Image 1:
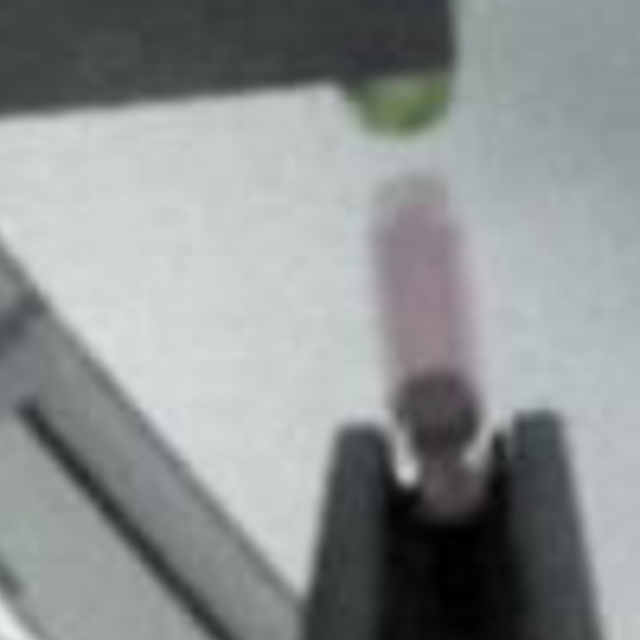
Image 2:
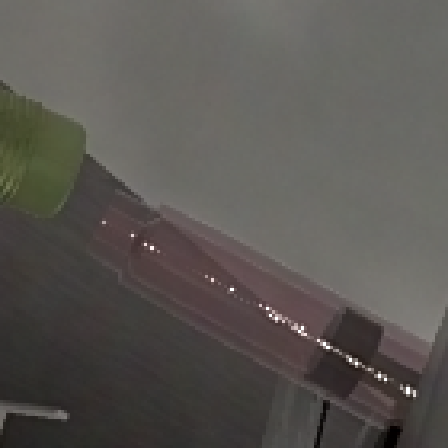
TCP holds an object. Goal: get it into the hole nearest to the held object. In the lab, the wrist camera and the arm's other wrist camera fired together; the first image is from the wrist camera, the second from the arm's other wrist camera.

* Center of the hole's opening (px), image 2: [66, 172]
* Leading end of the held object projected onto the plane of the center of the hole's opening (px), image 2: [72, 210]
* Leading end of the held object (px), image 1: [410, 195]
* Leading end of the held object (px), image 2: [101, 221]
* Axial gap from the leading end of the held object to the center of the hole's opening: 2.5 mm
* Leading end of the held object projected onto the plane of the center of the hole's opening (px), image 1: [407, 175]
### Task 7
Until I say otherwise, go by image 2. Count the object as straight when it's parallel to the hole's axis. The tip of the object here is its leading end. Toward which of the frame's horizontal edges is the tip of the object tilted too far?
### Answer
Toward the top edge
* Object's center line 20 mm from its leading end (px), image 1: [435, 401]
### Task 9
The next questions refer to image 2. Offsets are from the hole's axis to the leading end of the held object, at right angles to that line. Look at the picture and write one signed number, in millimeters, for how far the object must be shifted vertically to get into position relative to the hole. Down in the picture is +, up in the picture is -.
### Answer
-2.6 mm
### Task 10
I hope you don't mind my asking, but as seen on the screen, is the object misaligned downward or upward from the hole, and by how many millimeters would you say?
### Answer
Downward, 2.6 mm
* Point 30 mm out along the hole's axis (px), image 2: [375, 294]
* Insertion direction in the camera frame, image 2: [-0.90, -0.35, -0.28]
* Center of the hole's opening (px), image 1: [398, 93]
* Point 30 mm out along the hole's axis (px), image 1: [428, 307]
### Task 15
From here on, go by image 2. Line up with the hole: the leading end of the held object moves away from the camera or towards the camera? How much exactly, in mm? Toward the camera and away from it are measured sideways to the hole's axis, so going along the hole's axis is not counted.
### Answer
6.7 mm away
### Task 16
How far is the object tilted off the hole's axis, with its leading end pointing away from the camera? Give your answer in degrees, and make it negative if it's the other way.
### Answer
17.5
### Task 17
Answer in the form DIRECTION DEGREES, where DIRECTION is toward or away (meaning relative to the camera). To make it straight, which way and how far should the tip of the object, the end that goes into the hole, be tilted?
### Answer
toward 17.5
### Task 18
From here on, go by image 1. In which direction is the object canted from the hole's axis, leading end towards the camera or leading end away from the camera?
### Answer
Away
